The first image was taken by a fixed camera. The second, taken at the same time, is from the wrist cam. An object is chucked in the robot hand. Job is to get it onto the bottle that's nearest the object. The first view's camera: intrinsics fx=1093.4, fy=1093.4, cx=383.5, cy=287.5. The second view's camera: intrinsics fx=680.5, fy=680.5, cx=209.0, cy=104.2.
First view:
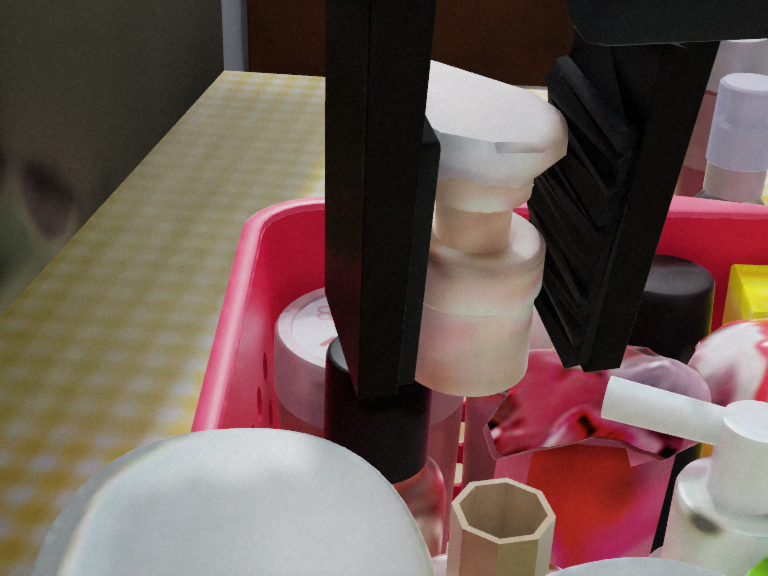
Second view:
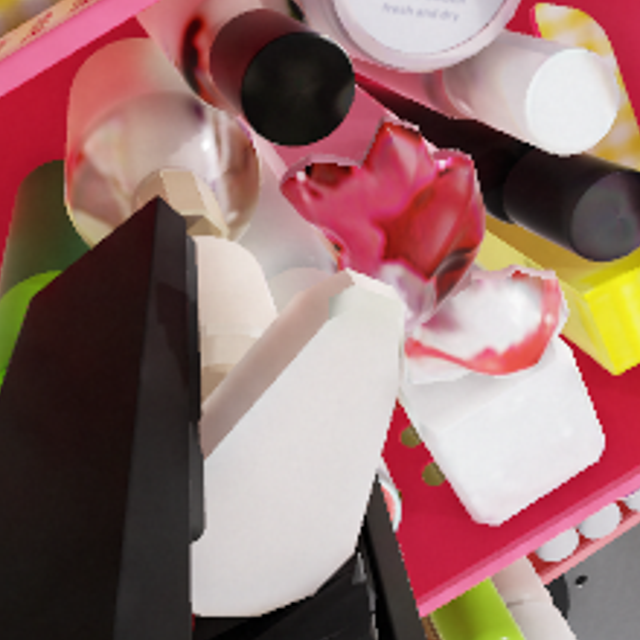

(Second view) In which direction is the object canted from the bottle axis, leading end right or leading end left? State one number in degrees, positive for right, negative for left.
+4
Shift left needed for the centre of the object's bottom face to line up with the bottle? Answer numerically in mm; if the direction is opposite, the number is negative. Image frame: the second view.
-0.5
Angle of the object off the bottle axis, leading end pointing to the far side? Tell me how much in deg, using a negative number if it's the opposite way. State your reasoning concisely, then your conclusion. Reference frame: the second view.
Leading end at (198, 293)
30 mm back along its center line: (222, 433)
If it were straight, that would be at (235, 419)
The difference has a component of 9.7 px to the far side
At about 5.77 px/mm, that's 9.7 / 5.77 = 1.7 mm
Its rear end leans asin(1.7 / 30) = 3° that way, so its leading end points to the near side
=> -3
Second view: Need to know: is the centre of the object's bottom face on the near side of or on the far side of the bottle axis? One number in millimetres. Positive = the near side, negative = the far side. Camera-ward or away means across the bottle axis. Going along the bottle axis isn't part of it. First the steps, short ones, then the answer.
The second view: leading end at (198, 293), bottle at (187, 246)
The first view: leading end at (462, 355), bottle at (502, 508)
Let g be the gap along the axis, d the offset away from the second view's camera, and s the offset to the right in the second view
s ≈ -0.5 mm
In the second view it looks 8.4 mm out along the axis: 0.51 g + 0.86 d = 8.4
In the first view it looks 26.1 mm out along the axis: 0.78 g - 0.07 d + 0.62 s = 26.1
Solving: g = 33.0 mm, d = -9.8 mm
=> +9.8
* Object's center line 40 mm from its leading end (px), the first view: (487, 155)
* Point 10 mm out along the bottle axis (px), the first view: (507, 467)
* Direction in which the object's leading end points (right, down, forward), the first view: [-0.06, 0.84, 0.54]
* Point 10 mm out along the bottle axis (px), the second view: (194, 269)
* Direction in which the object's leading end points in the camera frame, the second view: [-0.12, -0.38, 0.92]
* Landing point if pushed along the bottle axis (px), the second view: (174, 208)
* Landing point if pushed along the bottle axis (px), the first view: (451, 500)
